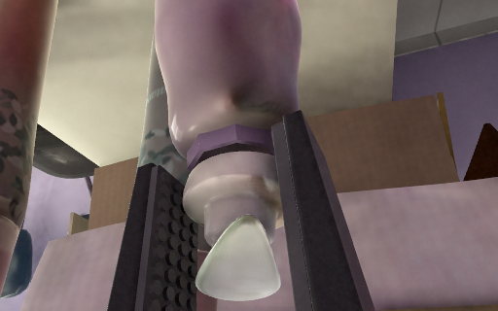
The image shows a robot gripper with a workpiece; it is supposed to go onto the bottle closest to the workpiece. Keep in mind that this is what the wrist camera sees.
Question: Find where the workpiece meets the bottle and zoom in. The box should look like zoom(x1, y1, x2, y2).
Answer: zoom(90, 31, 370, 311)
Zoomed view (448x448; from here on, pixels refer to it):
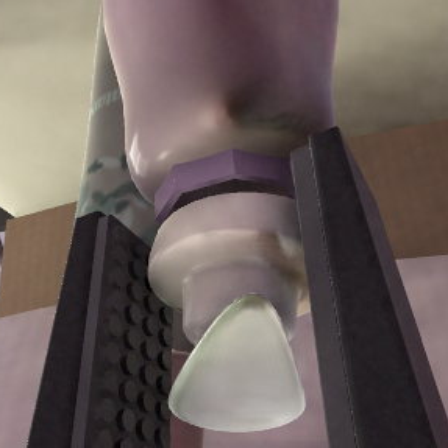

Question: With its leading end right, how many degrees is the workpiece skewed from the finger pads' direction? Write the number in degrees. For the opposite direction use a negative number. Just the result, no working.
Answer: 3

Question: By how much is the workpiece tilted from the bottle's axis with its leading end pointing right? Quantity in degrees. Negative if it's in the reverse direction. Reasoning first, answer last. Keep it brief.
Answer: Leading end at x=247, y=245
20 mm back along its center line: x=246, y=355
If it were straight, that would be at x=259, y=362
The difference has a component of 11.9 px left
At about 6.58 px/mm, that's 11.9 / 6.58 = 1.8 mm
Its back end leans asin(1.8 / 20) = 5° that way, so its leading end points right
Answer: 5

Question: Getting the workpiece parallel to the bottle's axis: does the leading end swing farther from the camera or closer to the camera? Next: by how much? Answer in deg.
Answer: 10 deg closer

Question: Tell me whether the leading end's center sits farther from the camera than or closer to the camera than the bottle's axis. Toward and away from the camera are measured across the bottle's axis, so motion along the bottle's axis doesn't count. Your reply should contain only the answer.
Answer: farther

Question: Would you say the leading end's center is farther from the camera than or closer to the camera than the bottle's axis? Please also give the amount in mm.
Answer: 2.1 mm farther

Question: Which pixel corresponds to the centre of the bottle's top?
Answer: x=233, y=215

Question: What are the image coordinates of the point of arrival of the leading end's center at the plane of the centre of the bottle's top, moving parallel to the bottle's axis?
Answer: x=245, y=219

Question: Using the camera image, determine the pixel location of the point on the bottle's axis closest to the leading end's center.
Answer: x=236, y=241

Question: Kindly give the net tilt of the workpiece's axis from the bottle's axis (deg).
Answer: 11
